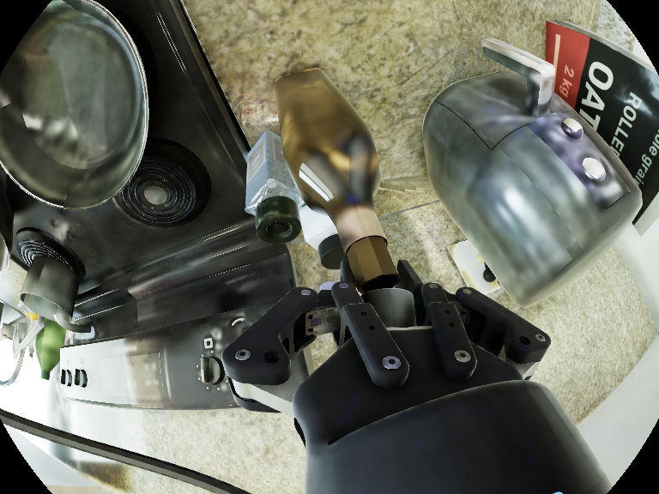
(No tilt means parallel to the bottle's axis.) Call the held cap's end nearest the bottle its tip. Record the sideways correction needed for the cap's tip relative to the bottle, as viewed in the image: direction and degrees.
Left, 14°

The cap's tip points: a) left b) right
b
